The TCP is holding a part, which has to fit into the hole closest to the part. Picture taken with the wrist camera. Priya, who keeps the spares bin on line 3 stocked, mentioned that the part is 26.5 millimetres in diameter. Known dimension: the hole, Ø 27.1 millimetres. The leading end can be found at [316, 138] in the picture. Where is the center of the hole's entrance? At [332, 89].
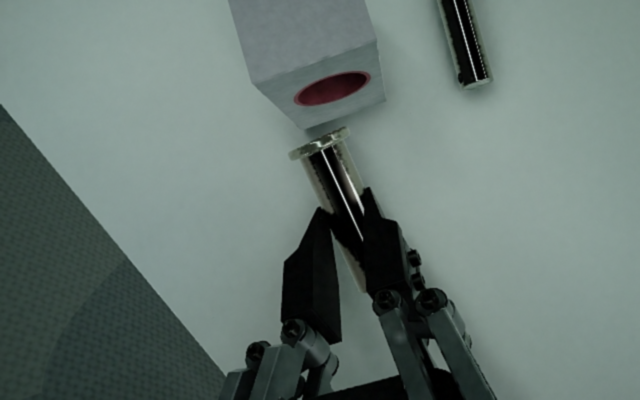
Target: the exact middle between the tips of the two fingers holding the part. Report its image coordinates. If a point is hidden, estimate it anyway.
[349, 201]

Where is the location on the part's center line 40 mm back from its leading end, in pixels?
[356, 228]

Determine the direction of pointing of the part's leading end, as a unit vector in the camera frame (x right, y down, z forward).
[-0.41, -0.90, -0.12]

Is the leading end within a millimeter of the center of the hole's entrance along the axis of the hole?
no

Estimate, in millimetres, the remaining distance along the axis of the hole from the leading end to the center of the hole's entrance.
13.5 mm

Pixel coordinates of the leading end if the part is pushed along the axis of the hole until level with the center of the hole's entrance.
[307, 107]

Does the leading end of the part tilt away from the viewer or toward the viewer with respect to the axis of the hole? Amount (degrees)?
toward, 14 degrees

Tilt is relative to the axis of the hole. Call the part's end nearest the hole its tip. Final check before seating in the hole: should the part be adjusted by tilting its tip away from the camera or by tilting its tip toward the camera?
It should be adjusted by tilting its tip 14° away from the camera.

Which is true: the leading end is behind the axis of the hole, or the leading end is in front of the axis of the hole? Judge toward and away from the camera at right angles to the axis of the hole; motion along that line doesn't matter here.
behind

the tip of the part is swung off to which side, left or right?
left

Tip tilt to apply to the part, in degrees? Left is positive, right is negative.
-7°

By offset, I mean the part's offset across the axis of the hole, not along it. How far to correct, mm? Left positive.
-11.3 mm

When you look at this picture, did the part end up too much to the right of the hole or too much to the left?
left

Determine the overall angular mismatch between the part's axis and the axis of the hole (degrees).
16 degrees
